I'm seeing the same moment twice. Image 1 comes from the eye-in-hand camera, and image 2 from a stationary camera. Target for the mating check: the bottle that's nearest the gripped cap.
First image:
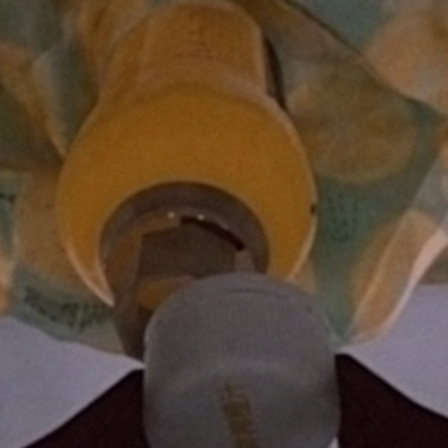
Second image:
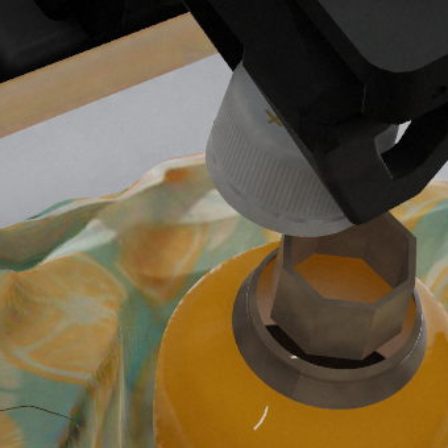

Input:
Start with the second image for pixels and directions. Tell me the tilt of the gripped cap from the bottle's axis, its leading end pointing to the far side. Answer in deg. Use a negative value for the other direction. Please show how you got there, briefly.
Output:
If it were straight, the gripped cap would be seen about 38° from end-on
It's seen about 44° from end-on
Its tail end leans 44 - 38 = 6° to the far side, so its leading end points to the near side
Final answer: -6
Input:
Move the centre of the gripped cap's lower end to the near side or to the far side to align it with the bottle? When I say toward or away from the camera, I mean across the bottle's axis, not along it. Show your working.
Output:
The second image: leading end at (291, 169), bottle at (350, 252)
The first image: leading end at (238, 341), bottle at (179, 324)
Let g be the gap along the axis, d the offset away from the second image's camera, and s the offset to the right in the second image
s ≈ -13.7 mm
In the second image it looks 11.3 mm out along the axis: 0.6 g + 0.8 d + 0.02 s = 11.3
In the first image it looks 10.1 mm across the axis (right is positive): 0.81 d - 0.59 s = 10.1
Solving: g = 16.0 mm, d = 2.5 mm
Final answer: near side
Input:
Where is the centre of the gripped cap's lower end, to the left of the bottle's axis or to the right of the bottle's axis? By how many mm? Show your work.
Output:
Leading end at (291, 169), bottle at (350, 252)
Gap along the axis ≈ 16.0 mm
Pushed straight on, it lands at (279, 222)
Its miss has a component of 76.3 px left
Scale that way ≈ 5.58 px/mm
Offset = 76.3 / 5.58 = 13.7 mm
Final answer: left, 13.7 mm
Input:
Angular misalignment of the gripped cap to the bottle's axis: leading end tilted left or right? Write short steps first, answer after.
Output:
Leading end at (291, 169)
10 mm back along its center line: (305, 132)
If it were straight, that would be at (299, 134)
The difference has a component of 4.4 px right
At about 5.78 px/mm, that's 4.4 / 5.78 = 0.8 mm
Its tail end leans asin(0.8 / 10) = 5° that way, so its leading end points left
Final answer: left
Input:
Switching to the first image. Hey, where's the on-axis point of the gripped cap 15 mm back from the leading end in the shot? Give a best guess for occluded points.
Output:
(242, 410)
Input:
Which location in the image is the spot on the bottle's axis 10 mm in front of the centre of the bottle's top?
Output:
(177, 358)
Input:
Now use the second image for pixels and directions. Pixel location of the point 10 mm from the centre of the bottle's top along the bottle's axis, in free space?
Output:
(359, 219)
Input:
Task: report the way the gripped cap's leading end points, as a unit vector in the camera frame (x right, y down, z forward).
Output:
[-0.25, 0.63, 0.74]
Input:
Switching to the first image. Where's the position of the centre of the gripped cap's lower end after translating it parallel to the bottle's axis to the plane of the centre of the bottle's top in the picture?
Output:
(237, 286)
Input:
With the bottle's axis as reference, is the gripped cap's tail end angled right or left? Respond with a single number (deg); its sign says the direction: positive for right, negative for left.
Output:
2
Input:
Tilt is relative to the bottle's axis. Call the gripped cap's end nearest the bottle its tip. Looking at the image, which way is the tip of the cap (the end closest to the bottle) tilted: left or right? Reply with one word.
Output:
left
